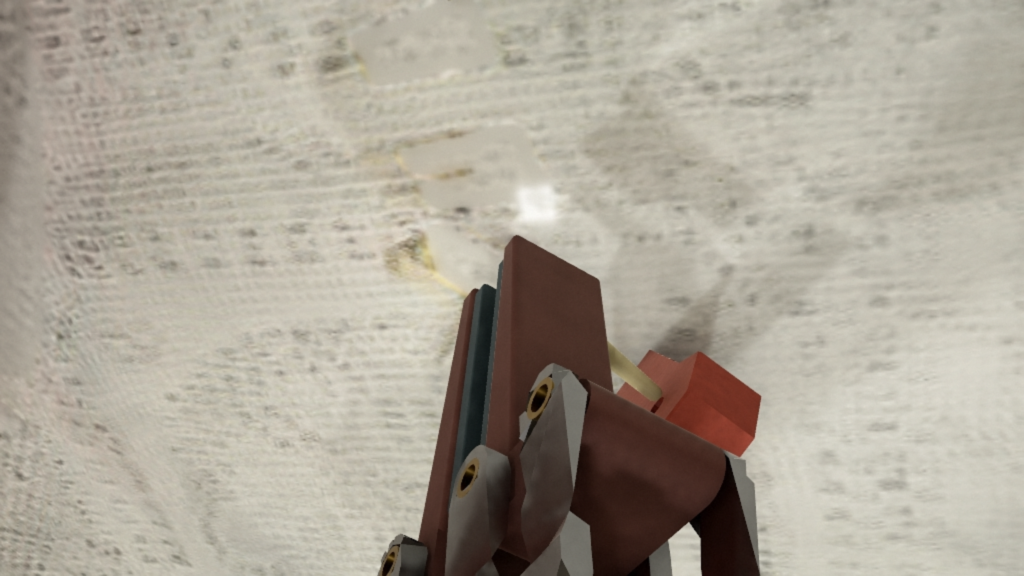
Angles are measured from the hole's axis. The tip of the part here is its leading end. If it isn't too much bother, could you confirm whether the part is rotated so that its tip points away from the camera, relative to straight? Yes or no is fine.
Yes
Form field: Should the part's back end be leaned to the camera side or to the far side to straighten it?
The back end should be leaned 6° to the far side.
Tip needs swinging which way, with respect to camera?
Toward the camera.
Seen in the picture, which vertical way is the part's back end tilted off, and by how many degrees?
Up, 3°
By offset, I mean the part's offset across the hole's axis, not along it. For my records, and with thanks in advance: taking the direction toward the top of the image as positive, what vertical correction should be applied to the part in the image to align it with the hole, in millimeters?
-2 mm
